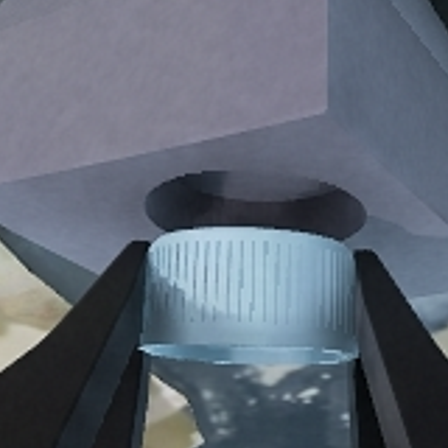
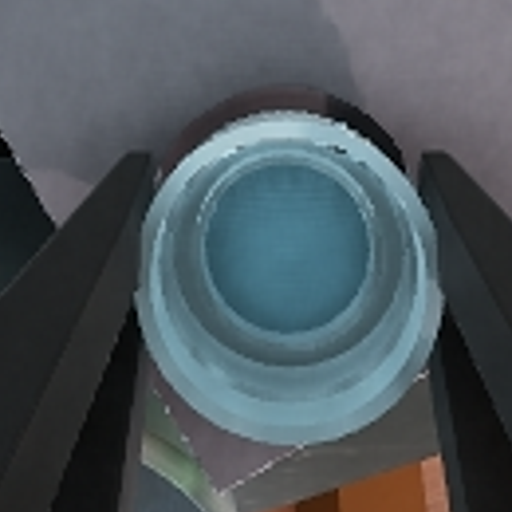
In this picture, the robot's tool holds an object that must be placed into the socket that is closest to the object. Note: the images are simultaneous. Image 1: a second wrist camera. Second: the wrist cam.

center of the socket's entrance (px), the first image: (254, 216)
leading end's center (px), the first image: (251, 249)
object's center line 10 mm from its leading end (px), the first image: (249, 315)
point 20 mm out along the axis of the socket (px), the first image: (249, 344)
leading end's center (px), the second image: (286, 240)
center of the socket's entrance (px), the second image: (284, 222)
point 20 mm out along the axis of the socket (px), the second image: (286, 293)
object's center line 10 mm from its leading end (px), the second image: (287, 263)
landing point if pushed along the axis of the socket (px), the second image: (286, 223)
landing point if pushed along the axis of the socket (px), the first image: (252, 215)

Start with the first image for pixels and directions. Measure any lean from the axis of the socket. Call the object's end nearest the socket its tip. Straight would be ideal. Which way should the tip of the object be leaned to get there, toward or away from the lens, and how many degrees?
Away from the lens, 8°

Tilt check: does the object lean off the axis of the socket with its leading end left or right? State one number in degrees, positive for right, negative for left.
-1

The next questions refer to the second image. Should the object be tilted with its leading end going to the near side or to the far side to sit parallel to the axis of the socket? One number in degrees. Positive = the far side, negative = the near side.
-8

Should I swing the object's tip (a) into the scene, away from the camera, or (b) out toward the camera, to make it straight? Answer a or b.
b
